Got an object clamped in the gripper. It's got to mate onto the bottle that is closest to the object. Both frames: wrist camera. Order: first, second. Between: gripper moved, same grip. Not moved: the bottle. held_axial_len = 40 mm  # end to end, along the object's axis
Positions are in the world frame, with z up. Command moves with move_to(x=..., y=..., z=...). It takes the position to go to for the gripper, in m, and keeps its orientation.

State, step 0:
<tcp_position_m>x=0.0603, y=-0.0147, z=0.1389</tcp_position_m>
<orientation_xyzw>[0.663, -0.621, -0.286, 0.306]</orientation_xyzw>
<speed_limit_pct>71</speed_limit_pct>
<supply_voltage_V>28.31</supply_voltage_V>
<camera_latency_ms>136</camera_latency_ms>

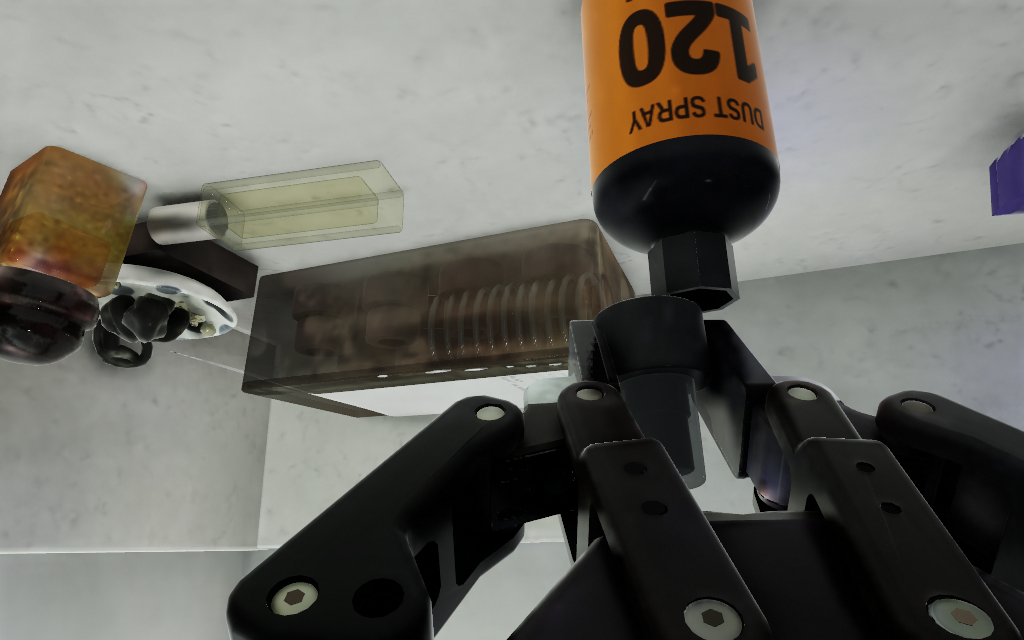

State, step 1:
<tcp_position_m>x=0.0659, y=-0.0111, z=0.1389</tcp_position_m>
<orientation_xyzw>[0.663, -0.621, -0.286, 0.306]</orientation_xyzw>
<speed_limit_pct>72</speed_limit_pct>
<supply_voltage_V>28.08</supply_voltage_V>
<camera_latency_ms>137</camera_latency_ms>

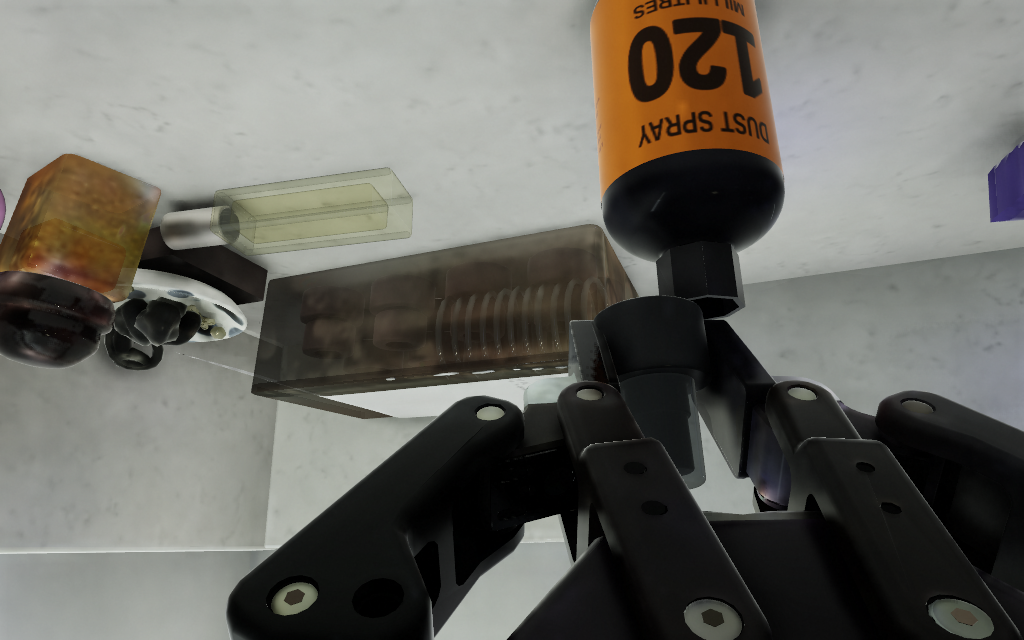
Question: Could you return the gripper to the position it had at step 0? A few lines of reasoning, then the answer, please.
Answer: Now at x=0.0659, y=-0.0111, z=0.1389
Move by x=-0.0056, y=-0.0036, z=0.0000
x: 0.0659 - 0.0056 = 0.0603
y: -0.0111 - 0.0036 = -0.0147
z: 0.1389 + 0.0000 = 0.1389
=> move_to(x=0.0603, y=-0.0147, z=0.1389)
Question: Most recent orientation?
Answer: [0.663, -0.621, -0.286, 0.306]
